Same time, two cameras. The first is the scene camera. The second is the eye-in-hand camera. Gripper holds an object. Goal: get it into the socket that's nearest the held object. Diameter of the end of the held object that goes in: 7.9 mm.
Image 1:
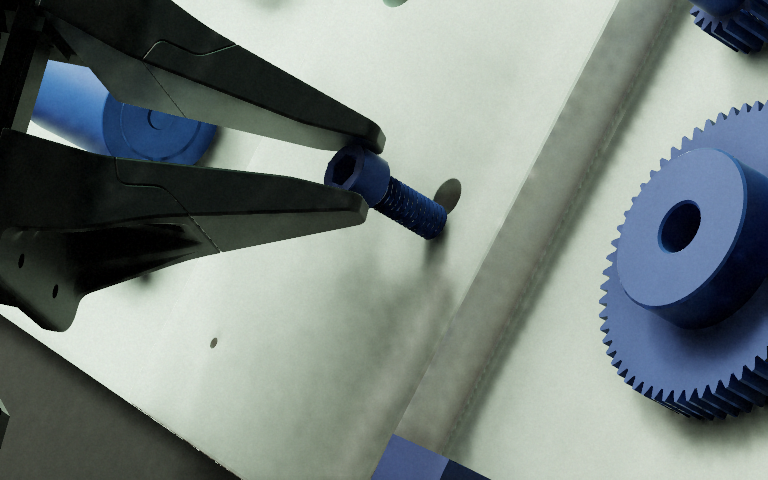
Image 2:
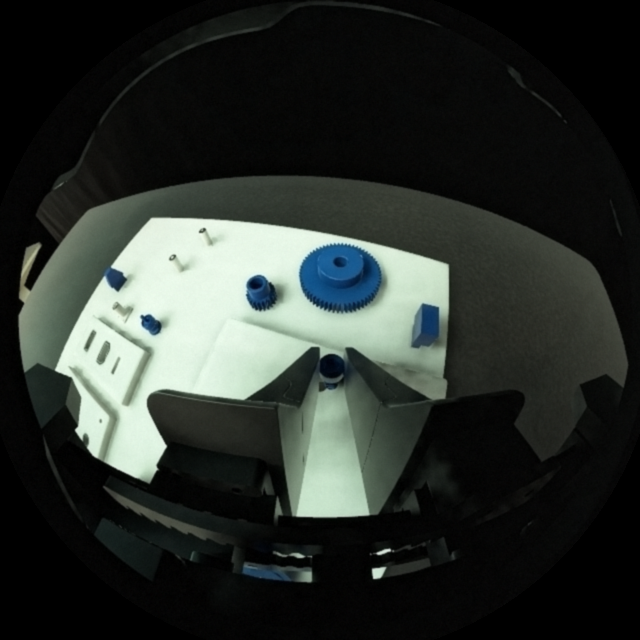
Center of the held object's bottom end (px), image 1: [435, 223]
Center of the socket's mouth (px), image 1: [446, 197]
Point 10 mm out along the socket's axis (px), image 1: [412, 178]
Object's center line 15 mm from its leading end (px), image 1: [386, 194]
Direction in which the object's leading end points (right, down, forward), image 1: [0.70, 0.40, 0.60]
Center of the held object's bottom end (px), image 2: [331, 383]
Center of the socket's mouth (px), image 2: [320, 383]
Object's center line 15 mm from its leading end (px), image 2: [331, 374]
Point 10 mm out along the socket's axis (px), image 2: [319, 379]
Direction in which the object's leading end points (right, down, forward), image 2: [0.04, 0.53, 0.85]
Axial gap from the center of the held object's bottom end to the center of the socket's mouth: 0.9 mm
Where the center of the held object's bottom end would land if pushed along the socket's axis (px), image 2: [331, 383]
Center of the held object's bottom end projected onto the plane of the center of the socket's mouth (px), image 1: [438, 225]
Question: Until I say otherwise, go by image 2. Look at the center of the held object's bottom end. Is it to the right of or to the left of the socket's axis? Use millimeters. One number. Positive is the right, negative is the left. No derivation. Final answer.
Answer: 6.5
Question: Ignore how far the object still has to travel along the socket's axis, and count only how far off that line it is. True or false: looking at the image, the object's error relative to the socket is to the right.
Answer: True
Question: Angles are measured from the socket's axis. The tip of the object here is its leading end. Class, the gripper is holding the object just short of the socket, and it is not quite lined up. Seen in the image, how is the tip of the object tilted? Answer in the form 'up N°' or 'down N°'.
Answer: down 4°
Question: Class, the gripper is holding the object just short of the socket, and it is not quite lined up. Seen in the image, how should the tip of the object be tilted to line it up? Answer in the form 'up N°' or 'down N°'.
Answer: up 4°
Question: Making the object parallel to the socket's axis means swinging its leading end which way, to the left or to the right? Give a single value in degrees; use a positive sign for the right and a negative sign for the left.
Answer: 0
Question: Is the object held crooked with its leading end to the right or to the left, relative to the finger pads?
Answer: Right
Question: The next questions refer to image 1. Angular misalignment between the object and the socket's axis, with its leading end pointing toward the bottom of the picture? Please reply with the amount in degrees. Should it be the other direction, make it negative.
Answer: 1
